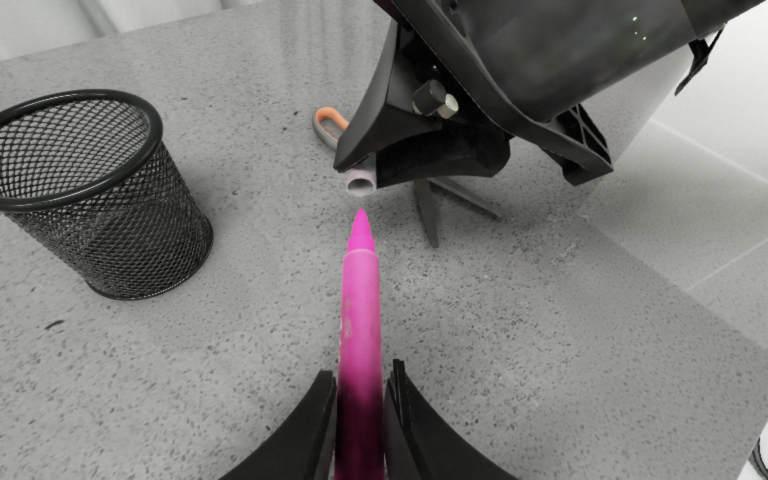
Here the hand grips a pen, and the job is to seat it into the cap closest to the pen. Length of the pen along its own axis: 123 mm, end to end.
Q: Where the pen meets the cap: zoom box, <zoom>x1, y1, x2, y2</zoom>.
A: <zoom>290, 150, 440, 300</zoom>
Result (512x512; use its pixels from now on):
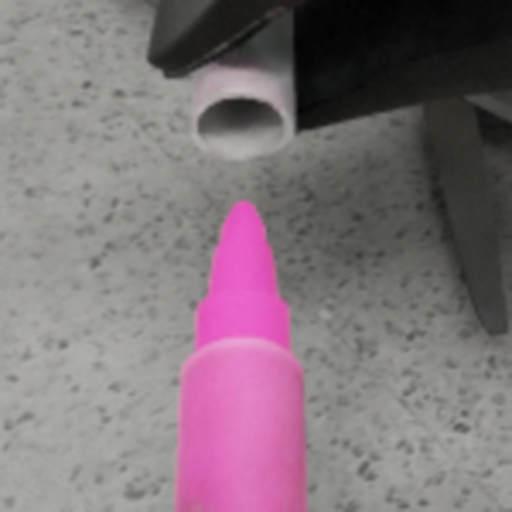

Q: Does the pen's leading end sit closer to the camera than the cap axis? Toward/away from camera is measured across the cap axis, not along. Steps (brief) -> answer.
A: Leading end at (243, 203), cap at (241, 127)
Gap along the axis ≈ 17.9 mm
Pushed straight in, it lands at (244, 102)
Its miss has a component of 25.0 px closer to the camera
Scale that way ≈ 4.8 px/mm
Offset = 25.0 / 4.8 = 5.2 mm
Final answer: Yes

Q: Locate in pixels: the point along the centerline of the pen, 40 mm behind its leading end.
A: (241, 483)

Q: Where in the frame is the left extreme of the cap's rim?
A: (197, 126)

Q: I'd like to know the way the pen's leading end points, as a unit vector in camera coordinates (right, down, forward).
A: [-0.03, -0.84, 0.54]

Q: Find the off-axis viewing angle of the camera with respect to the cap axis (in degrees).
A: 48 deg

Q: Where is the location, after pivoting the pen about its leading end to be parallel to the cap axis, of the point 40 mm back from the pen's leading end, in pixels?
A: (242, 481)
